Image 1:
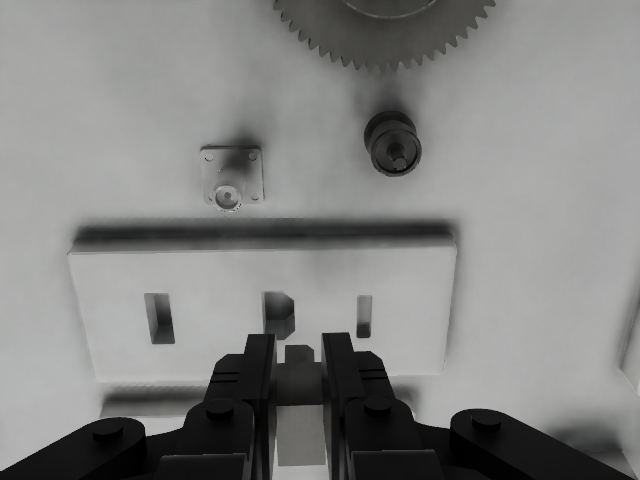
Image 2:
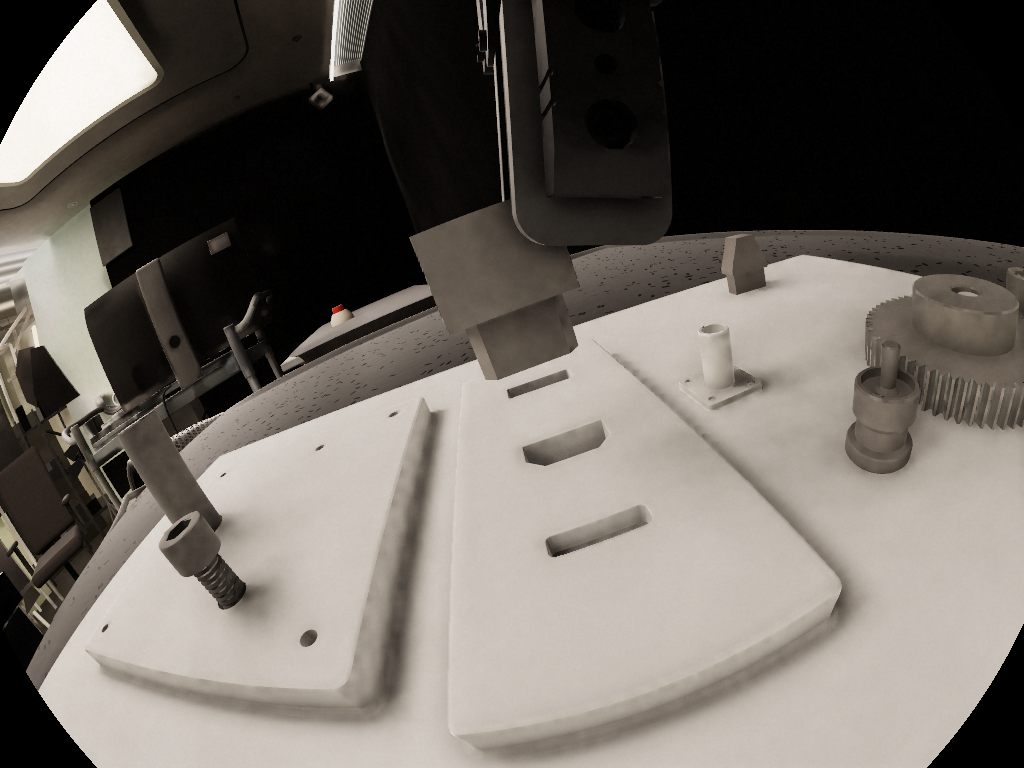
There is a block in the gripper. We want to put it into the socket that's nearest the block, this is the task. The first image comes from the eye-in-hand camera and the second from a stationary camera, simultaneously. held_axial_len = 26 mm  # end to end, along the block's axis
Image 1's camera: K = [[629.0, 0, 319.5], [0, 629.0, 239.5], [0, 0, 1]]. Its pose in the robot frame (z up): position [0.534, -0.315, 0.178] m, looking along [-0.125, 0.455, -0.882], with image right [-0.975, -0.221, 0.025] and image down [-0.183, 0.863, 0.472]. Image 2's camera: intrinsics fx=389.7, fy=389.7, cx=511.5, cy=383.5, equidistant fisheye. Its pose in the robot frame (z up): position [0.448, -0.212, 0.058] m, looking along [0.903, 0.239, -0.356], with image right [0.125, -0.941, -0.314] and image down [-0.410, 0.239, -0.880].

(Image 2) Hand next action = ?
Shift the block 1.6 mm right and 7.0 mm farther from the camera. Then guide it straight in.
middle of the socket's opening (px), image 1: (278,316)
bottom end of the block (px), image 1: (300,367)
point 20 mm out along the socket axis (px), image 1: (276,356)
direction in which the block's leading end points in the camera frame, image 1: [-0.03, -0.49, 0.87]
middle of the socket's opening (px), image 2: (566,444)
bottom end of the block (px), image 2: (530,359)
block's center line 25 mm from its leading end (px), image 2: (478,218)
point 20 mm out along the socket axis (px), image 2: (539,357)
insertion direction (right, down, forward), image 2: [0.31, 0.88, 0.36]
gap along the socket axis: 22.6 mm
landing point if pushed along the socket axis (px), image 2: (564,464)
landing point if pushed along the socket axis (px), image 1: (300,321)
